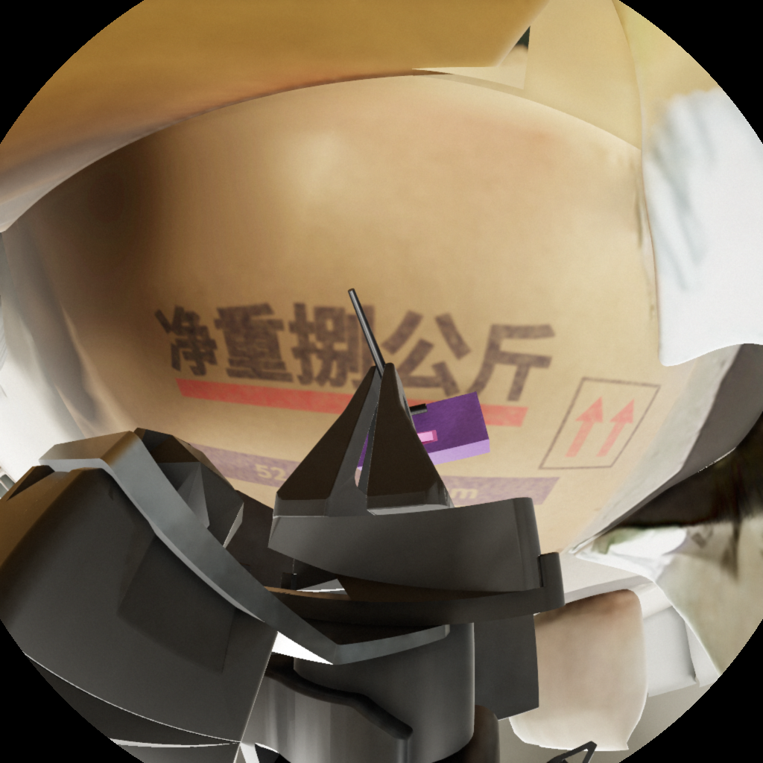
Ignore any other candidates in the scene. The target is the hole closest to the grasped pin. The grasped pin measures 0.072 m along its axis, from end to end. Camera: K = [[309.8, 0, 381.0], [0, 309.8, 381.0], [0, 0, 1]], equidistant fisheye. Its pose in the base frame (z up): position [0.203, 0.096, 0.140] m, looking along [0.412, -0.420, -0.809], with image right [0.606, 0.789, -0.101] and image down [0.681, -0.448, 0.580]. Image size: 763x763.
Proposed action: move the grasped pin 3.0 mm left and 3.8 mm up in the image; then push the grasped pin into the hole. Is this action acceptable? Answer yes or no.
No. That move goes the wrong way. Tilt the grasped pin's back end 16 deg down in the image, pivoting on its leading end. Move the grasped pin 3.0 mm left and 3.8 mm down in the image. Then push it straight in.
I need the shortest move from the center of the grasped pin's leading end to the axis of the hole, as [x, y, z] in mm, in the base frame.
[0.2, -3.4, 3.5]
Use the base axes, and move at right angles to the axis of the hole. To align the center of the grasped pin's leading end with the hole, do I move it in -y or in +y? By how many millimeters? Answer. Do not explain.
3.4 mm -y
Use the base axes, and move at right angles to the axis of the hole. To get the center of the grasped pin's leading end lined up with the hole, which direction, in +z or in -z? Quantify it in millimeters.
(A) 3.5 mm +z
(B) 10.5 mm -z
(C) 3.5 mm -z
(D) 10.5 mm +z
A
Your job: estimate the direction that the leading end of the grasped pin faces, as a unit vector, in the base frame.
[0.93, -0.34, -0.09]
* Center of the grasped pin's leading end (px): x=401, y=416
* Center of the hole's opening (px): x=408, y=441
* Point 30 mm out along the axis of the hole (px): x=392, y=419
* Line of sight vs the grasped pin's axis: 45 deg
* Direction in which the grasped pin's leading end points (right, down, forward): [0.30, 0.74, 0.61]
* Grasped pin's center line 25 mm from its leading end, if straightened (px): x=385, y=392
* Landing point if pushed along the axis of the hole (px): x=412, y=434
